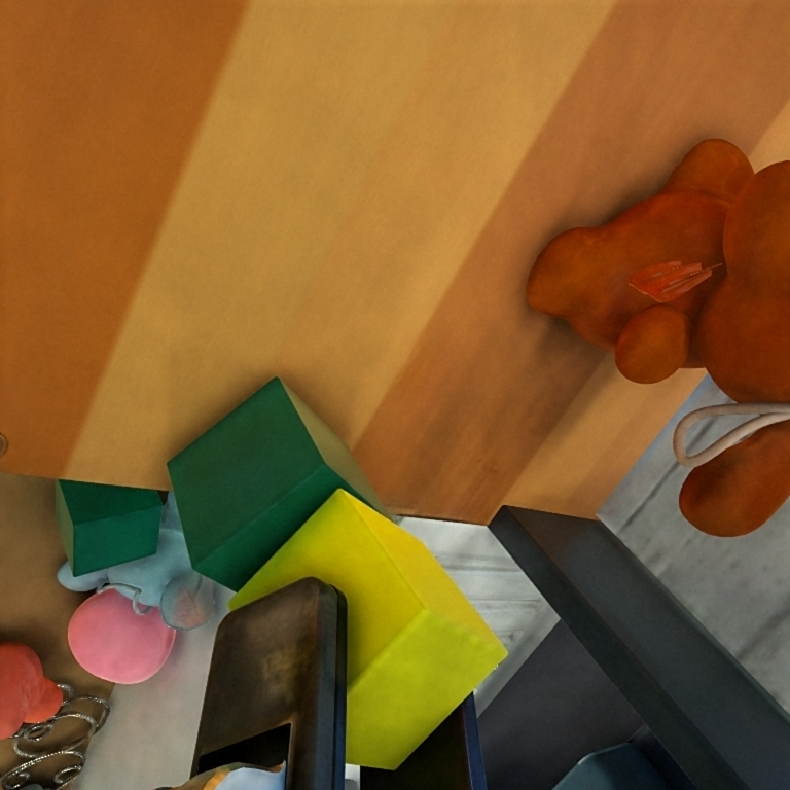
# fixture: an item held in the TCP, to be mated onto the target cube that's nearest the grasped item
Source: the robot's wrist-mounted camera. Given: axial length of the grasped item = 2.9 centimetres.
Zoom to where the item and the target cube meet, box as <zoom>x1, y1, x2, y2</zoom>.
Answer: <zoom>30, 300, 520, 790</zoom>
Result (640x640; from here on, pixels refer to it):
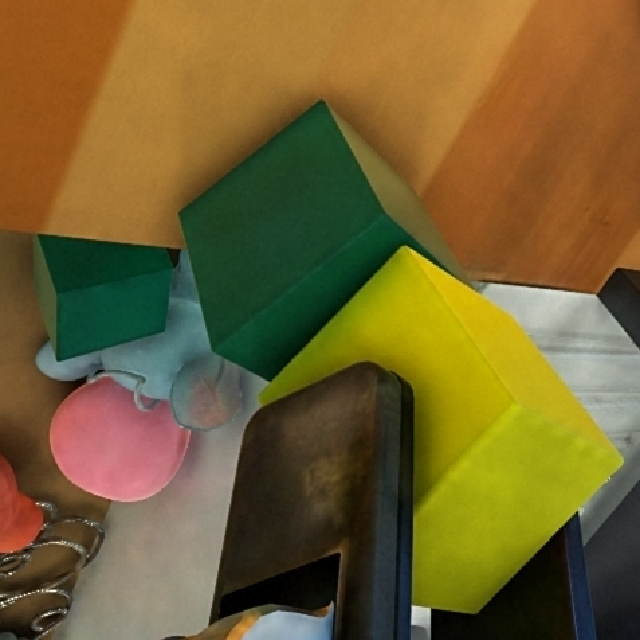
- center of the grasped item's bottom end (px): [393, 351]
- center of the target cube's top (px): [359, 326]
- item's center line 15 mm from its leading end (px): [440, 430]
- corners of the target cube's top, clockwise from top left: [207, 353], [385, 212], [485, 303], [337, 421]
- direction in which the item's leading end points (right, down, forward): [-0.48, -0.48, 0.73]
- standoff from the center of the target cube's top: 1.9 mm
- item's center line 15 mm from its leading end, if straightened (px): [433, 437]
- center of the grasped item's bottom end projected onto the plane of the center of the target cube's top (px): [389, 342]
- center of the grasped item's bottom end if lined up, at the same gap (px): [363, 336]

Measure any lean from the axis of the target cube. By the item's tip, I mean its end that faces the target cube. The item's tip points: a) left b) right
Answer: a

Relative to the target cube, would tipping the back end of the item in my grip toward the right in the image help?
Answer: No

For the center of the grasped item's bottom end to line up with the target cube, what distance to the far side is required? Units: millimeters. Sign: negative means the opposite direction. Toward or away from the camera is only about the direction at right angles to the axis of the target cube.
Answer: -6.5

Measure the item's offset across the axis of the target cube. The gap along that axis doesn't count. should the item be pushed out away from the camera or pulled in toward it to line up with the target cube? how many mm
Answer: pulled in toward the camera, 6.5 mm

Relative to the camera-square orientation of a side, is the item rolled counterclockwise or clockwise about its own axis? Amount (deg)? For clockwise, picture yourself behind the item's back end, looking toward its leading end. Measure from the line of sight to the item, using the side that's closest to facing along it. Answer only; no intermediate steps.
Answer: 21 deg counterclockwise

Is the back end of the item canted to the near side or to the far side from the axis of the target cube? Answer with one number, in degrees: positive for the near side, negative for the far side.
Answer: 2

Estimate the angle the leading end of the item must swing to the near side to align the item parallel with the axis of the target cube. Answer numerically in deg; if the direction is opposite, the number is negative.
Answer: 2

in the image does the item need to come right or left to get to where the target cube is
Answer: left

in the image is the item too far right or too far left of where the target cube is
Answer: too far right

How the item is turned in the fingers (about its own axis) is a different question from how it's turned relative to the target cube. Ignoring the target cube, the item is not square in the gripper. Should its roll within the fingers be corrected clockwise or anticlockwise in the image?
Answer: Clockwise

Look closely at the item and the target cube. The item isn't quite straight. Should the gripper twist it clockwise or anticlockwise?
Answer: clockwise

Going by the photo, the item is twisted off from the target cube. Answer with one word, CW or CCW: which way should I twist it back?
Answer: CW
